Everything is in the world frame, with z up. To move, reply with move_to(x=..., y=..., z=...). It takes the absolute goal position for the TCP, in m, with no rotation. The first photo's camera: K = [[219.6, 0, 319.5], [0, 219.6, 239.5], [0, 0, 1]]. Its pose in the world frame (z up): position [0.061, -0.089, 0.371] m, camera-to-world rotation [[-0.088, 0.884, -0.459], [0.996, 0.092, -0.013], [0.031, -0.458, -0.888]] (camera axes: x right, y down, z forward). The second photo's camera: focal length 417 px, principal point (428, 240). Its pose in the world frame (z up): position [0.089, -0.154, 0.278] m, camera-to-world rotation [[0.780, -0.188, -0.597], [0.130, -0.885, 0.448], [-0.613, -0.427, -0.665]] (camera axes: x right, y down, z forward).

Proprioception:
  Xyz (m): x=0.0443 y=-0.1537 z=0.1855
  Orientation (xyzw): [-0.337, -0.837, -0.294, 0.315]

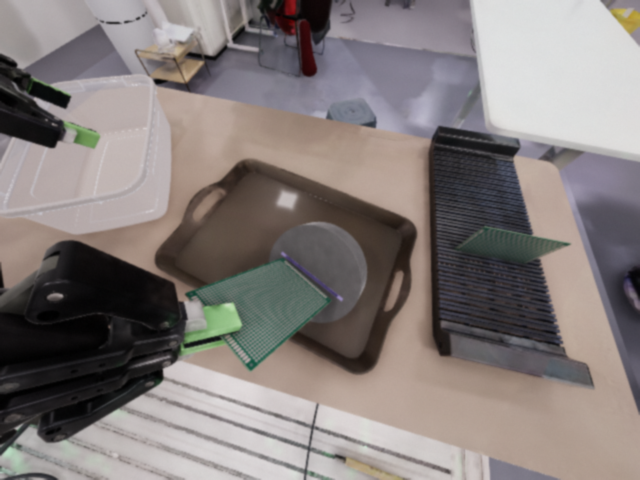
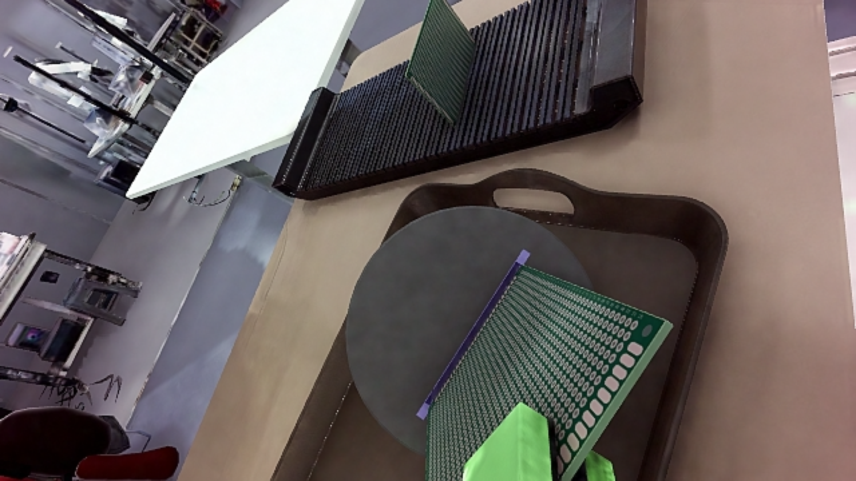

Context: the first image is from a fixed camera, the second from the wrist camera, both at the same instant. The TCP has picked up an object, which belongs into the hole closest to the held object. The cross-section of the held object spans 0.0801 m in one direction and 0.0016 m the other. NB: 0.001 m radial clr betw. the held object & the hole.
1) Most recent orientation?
[-0.337, -0.837, -0.294, 0.315]
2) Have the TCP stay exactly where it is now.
move_to(x=0.0443, y=-0.1537, z=0.1855)
